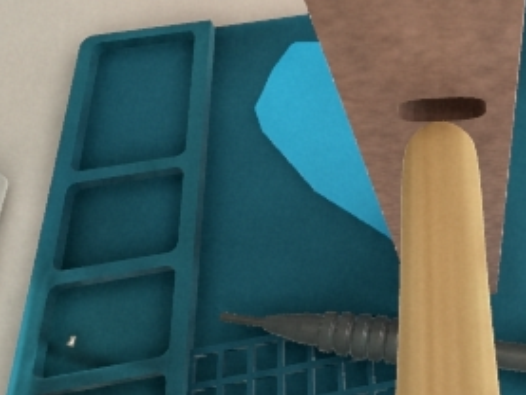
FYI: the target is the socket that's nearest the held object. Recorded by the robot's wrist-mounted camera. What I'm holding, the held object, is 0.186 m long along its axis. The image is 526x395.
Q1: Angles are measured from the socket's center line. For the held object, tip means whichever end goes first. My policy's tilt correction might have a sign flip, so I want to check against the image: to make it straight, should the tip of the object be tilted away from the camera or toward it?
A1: The tip should be tilted toward the camera.
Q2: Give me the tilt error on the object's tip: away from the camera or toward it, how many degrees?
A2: Away from the camera, 8°
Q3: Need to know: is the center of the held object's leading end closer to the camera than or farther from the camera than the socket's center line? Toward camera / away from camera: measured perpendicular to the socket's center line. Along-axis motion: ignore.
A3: Closer
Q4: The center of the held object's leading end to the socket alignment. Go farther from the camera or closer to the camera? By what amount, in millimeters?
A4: 6.6 mm farther
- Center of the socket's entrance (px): (442, 110)
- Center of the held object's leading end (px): (439, 125)
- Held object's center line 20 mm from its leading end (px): (443, 269)
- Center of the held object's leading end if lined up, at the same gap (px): (443, 145)
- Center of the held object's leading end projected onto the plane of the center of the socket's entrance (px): (438, 89)
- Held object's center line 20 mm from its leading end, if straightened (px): (443, 276)
